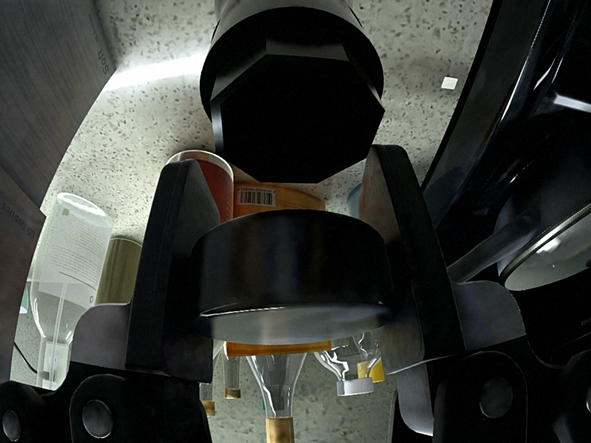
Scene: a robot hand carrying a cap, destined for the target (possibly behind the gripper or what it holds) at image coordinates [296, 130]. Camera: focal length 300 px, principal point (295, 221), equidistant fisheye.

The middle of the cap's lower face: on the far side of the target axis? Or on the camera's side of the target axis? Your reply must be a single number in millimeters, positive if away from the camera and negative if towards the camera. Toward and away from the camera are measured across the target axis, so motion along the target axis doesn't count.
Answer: 16
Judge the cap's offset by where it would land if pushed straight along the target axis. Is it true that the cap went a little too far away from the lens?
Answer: Yes
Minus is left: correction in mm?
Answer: 3 mm
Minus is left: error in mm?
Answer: -3 mm
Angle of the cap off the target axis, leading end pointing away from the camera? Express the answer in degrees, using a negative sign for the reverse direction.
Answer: -0.9
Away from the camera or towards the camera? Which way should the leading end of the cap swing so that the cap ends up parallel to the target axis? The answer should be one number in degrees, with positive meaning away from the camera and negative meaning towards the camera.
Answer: 0.9
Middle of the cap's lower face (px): (288, 259)
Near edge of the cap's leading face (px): (281, 205)
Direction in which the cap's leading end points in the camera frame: [-0.06, -0.86, 0.51]
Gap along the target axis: 14 mm
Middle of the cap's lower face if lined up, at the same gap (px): (303, 203)
